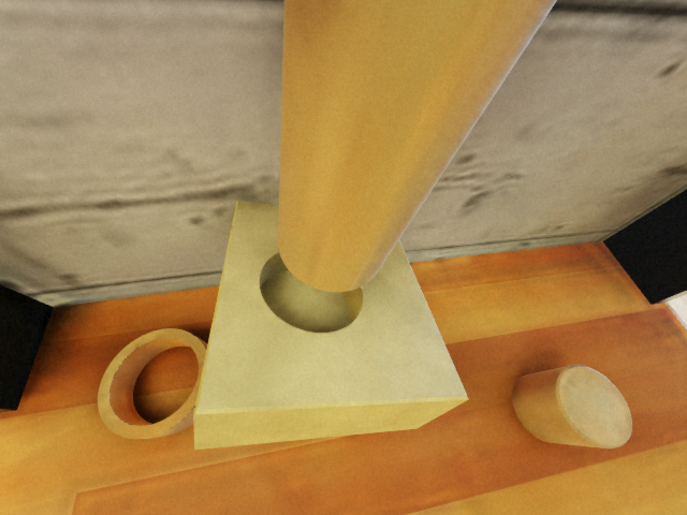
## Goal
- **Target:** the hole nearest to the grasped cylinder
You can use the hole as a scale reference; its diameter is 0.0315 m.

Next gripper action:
Swing the grasped cylinder's rear end 4 deg right and 16 deg farther from the camera, pivoting on its leading end. Shift the grasped cylinder 3.4 mm closer to the camera. Then slide it straight in.
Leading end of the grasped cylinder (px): (332, 243)
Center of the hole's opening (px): (314, 285)
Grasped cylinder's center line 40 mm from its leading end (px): (379, 96)
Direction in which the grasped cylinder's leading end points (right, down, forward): [-0.21, 0.52, 0.83]
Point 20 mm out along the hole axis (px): (335, 235)
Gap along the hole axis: 14.4 mm
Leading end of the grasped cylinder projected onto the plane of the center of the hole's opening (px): (317, 277)
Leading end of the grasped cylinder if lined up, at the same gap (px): (329, 251)
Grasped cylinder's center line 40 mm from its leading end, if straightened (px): (402, 83)
